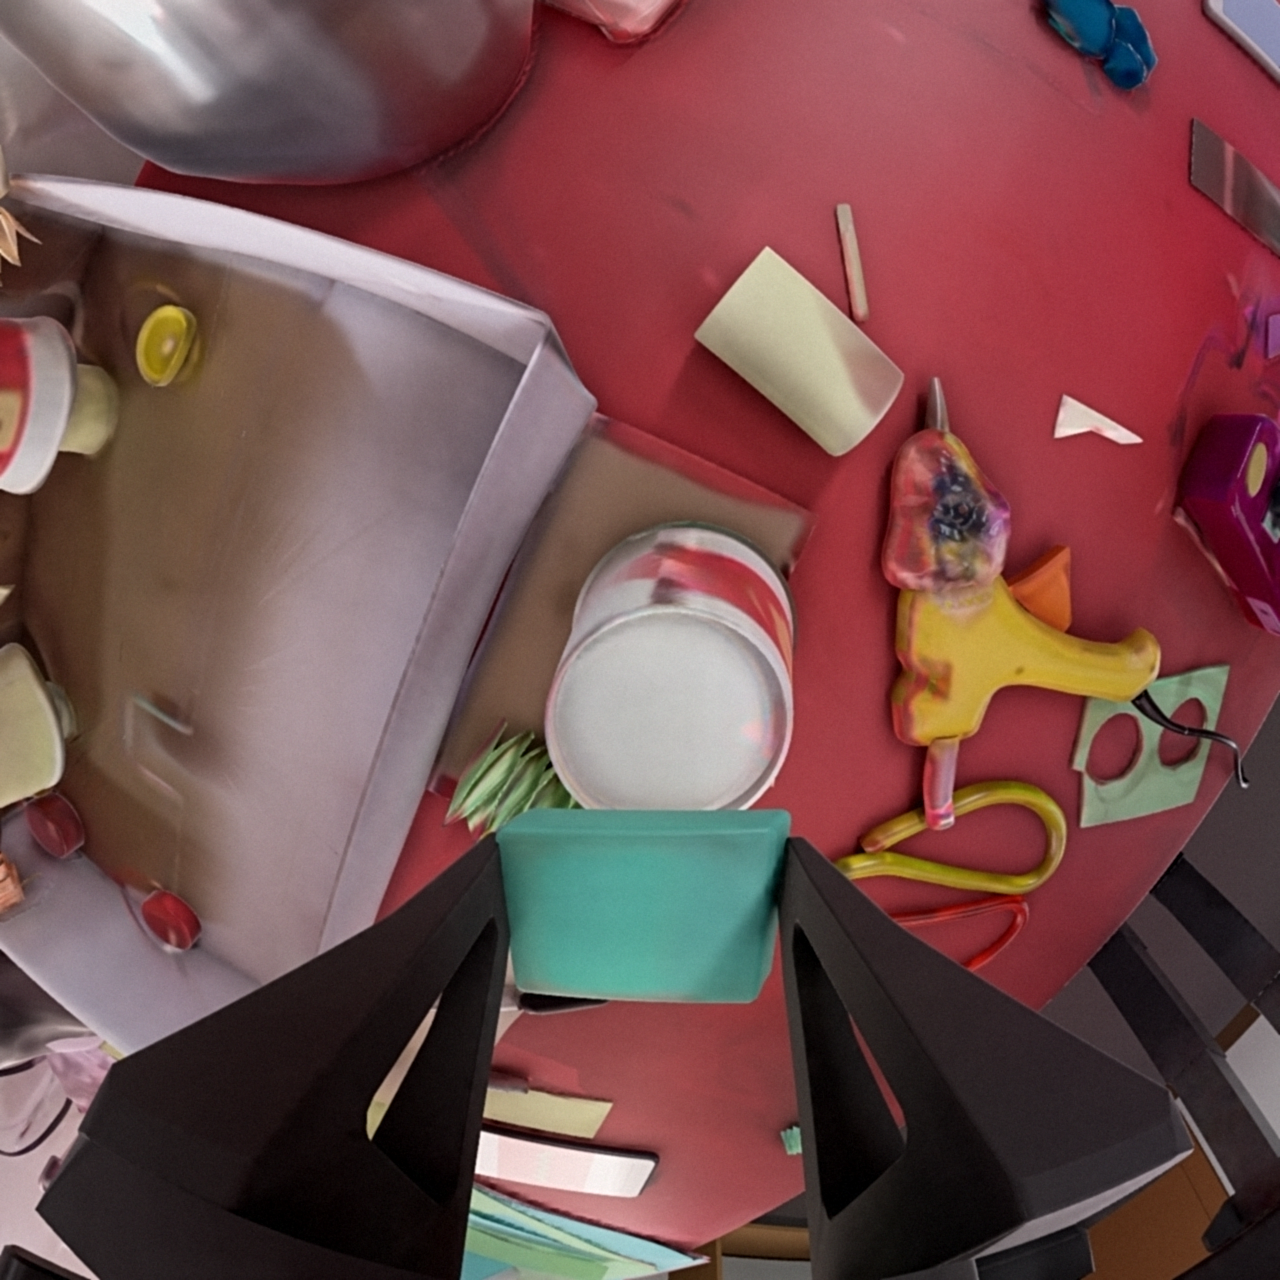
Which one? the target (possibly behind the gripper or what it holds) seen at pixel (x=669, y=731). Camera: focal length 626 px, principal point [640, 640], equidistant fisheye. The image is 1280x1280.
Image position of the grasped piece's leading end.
[655, 901]

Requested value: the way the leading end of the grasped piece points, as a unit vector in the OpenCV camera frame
[0.03, -0.25, 0.97]

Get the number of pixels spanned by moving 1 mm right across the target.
4.8

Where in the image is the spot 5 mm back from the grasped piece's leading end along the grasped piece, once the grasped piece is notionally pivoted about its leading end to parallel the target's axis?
[654, 919]

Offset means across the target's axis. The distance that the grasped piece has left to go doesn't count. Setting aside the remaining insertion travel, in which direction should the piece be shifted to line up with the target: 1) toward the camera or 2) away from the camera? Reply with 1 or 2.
1

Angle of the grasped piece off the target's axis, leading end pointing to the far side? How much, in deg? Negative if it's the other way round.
2

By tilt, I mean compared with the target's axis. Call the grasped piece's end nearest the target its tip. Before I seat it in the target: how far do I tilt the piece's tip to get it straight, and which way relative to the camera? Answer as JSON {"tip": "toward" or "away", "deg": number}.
{"tip": "toward", "deg": 2}

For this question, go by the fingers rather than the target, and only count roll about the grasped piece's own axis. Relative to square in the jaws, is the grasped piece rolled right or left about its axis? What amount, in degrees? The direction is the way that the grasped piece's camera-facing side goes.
left, 1°
